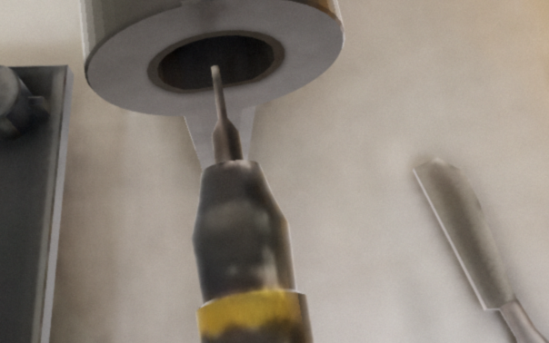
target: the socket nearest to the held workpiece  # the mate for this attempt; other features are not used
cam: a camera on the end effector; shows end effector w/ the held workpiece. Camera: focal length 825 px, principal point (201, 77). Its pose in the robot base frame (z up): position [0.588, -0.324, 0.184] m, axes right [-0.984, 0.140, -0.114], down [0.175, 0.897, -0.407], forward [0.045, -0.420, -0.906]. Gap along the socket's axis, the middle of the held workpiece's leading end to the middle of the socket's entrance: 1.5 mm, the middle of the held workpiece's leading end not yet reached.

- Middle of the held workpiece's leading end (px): (215, 67)
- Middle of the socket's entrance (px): (216, 64)
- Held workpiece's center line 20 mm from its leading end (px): (233, 192)
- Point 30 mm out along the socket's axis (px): (247, 254)
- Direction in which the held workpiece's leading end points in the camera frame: [-0.13, -0.90, 0.42]
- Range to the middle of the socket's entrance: 12.9 cm
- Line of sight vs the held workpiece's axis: 65 deg
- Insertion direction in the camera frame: [-0.14, -0.90, 0.42]
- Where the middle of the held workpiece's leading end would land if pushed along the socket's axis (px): (213, 58)
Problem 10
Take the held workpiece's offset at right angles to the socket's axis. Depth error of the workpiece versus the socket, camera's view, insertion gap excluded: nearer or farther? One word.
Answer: nearer
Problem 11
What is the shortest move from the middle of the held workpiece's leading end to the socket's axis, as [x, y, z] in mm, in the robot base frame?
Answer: [-0.2, 0.0, -2.3]
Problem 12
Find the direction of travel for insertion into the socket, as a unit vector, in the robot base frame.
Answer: [0.00, -1.00, 0.00]
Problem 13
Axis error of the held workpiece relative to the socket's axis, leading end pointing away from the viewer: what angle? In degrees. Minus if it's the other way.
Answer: 0
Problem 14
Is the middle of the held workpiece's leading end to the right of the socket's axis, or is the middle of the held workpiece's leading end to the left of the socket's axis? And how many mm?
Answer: 0.2 mm left
